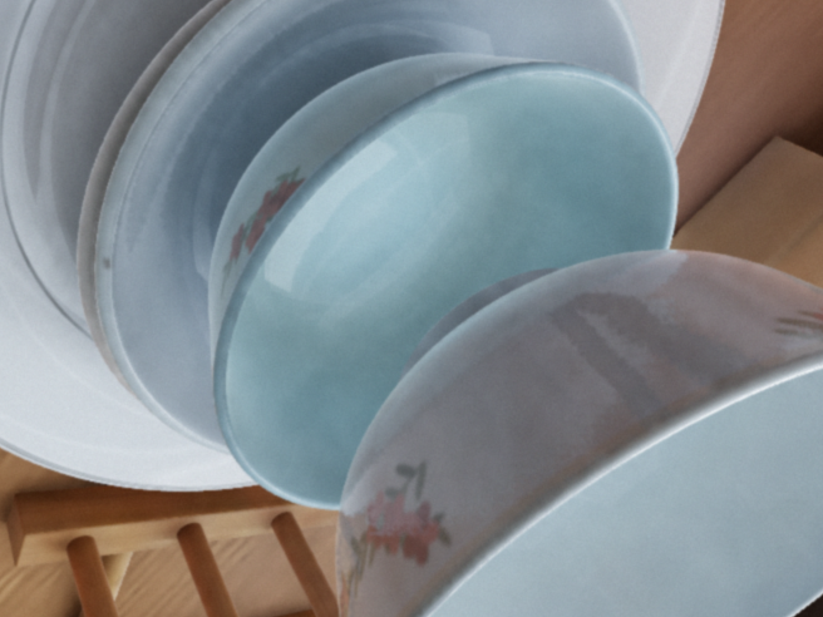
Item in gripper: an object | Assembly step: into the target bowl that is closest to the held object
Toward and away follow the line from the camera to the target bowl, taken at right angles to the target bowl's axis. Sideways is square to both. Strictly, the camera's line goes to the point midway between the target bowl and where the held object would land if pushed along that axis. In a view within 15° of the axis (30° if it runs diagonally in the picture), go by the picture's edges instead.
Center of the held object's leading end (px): [504, 361]
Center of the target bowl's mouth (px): [467, 317]
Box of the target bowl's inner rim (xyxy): [229, 77, 670, 495]
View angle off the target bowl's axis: 54°
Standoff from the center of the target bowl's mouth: 11.7 mm
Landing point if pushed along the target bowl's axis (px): [474, 327]
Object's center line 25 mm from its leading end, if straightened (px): [578, 444]

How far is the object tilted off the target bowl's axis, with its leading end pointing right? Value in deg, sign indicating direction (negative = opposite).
5

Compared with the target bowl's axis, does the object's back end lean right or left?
Left

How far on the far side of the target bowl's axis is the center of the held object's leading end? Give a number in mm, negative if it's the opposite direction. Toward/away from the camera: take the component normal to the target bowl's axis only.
4.6

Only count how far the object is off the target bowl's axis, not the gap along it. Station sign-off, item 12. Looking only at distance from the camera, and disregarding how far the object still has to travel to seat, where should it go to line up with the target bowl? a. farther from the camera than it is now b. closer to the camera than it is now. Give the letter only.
b
